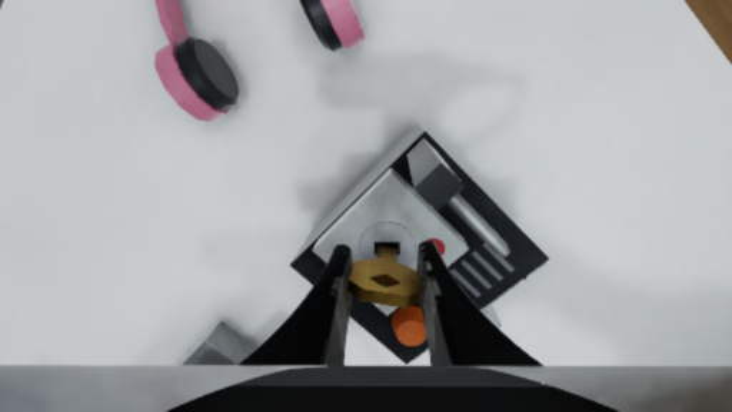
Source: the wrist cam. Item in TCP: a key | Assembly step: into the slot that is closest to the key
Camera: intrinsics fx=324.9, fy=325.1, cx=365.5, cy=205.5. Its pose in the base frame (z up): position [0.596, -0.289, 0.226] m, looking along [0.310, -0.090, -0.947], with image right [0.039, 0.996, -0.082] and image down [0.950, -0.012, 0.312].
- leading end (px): (387, 248)
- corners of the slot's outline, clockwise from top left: (375, 243), (398, 243), (398, 253), (375, 253)
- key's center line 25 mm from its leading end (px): (385, 267)
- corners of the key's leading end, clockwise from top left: (378, 244), (396, 247), (395, 252), (378, 250)
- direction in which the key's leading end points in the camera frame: [0.09, -0.21, 0.97]
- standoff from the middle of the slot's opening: 0.4 mm
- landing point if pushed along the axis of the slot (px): (387, 248)
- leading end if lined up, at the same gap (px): (386, 248)
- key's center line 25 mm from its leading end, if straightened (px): (385, 273)
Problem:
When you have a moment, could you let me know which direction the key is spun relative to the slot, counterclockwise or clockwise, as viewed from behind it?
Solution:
Clockwise
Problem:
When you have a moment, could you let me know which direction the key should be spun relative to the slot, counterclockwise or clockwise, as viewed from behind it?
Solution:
Counterclockwise
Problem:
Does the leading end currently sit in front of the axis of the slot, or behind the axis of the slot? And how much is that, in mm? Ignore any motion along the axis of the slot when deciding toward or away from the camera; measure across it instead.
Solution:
0.0 mm
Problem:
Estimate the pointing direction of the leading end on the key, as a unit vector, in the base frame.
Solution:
[0.11, 0.00, -0.99]
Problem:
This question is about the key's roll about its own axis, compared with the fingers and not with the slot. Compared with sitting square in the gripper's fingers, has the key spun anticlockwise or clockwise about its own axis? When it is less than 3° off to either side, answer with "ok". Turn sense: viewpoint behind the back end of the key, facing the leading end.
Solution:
clockwise
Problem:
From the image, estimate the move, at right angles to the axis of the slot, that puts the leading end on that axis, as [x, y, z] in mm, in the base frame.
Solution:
[0.0, -0.1, 0.0]
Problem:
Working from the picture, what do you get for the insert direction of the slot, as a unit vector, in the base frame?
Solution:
[0.00, 0.00, -1.00]
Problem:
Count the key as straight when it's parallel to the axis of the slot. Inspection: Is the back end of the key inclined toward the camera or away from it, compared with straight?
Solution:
The back end is inclined 6° toward the camera.
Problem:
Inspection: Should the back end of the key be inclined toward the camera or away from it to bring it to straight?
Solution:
The back end should be inclined 6° away from the camera.
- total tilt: 6°
